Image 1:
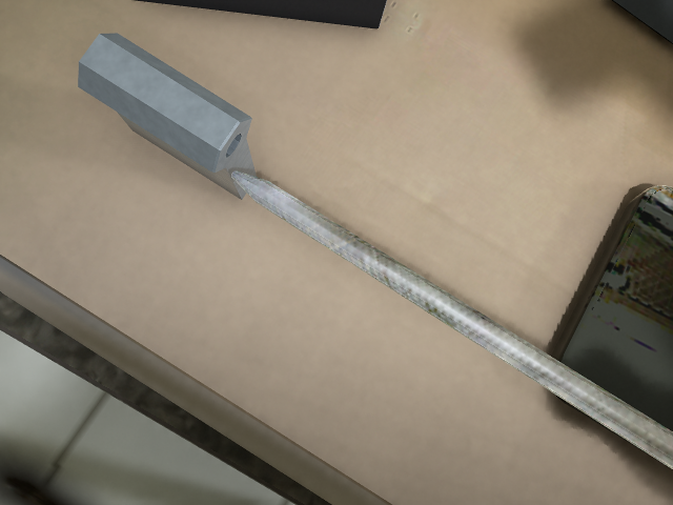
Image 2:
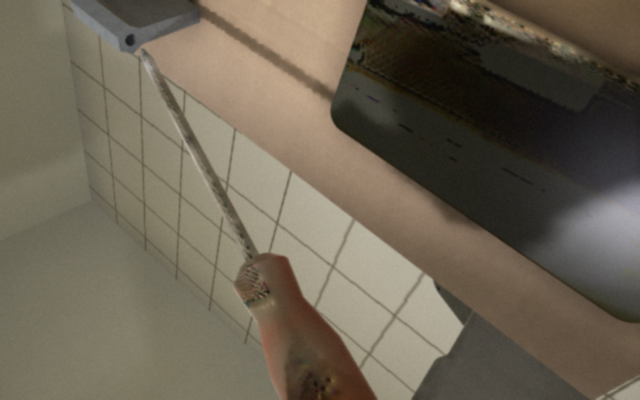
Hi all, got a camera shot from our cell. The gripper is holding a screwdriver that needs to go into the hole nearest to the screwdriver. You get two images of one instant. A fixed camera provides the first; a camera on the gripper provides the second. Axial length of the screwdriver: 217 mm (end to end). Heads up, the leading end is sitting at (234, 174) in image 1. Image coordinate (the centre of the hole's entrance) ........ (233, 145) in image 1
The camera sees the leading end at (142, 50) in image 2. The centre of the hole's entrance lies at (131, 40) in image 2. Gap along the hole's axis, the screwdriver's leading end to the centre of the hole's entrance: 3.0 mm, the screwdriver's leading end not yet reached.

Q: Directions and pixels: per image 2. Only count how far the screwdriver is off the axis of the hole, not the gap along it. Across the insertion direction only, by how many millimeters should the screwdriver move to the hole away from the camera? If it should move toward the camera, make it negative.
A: -5.9 mm
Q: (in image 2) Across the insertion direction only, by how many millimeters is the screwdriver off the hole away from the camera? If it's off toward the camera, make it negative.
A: +5.9 mm
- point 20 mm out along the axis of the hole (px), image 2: (157, 60)
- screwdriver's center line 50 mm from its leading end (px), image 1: (415, 287)
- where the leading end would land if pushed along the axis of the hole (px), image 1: (223, 167)
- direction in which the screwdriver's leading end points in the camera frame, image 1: [-0.78, -0.50, 0.38]
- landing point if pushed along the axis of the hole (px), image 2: (138, 47)
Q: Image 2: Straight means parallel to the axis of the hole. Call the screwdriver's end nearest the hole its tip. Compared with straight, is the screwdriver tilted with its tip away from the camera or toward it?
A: It's tilted with its tip away from the camera.
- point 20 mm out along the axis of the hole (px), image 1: (308, 192)
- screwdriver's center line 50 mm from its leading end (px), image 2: (179, 119)
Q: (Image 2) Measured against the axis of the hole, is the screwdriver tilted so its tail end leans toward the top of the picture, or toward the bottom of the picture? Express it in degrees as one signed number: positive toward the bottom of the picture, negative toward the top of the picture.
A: 16
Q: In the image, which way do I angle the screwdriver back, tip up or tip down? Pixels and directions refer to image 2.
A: Tip down
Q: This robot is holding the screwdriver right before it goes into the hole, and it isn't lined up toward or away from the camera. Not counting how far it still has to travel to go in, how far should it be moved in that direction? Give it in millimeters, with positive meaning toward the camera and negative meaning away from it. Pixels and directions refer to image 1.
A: +2.4 mm
